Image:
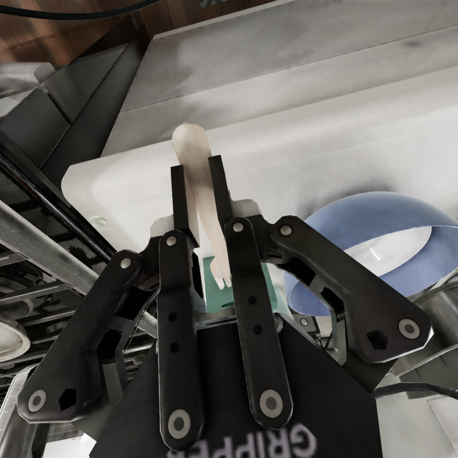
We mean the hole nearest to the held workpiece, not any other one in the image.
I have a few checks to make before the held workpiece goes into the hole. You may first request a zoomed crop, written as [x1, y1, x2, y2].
[180, 190, 310, 320]
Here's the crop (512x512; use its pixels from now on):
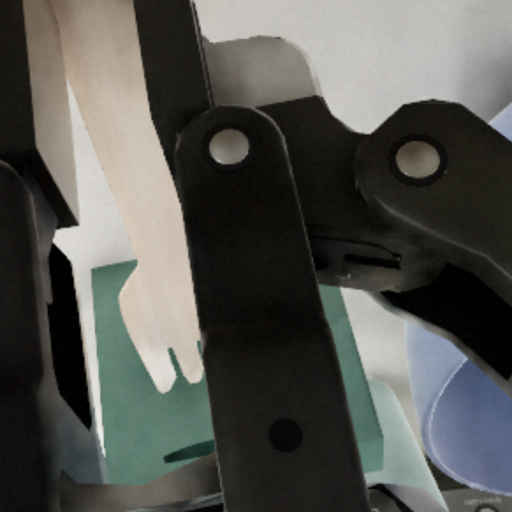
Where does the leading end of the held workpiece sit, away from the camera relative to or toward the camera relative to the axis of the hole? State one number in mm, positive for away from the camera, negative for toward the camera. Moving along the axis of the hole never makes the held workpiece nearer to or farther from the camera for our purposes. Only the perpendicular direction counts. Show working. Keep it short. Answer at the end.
Leading end at [209, 379], hole at [216, 446]
Gap along the axis ≈ 16.3 mm
Pushed straight in, it lands at [217, 407]
Its miss has a component of 36.3 px away from the camera
Scale that way ≈ 3.67 px/mm
Offset = 36.3 / 3.67 = 9.9 mm
Answer: 9.9
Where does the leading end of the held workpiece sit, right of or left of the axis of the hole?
right
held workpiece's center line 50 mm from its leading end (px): [177, 269]
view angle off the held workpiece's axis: 27 deg
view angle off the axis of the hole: 24 deg
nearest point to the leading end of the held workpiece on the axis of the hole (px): [207, 419]
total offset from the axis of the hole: 10.4 mm
